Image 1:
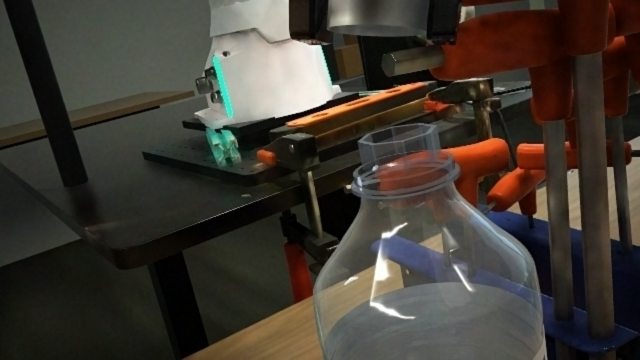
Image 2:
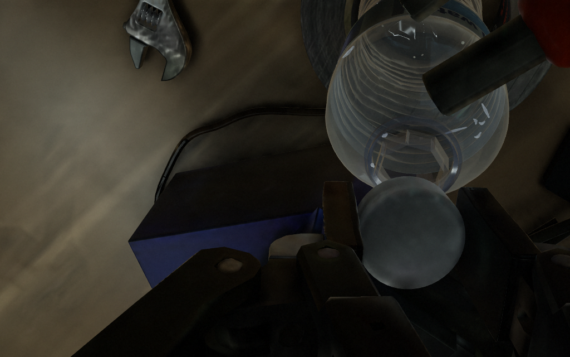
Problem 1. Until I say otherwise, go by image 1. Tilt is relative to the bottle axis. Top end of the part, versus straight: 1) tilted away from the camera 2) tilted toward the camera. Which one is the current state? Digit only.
1

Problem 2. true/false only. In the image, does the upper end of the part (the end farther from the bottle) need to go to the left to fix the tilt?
true

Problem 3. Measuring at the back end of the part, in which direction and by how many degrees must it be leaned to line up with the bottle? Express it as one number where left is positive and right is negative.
+13°
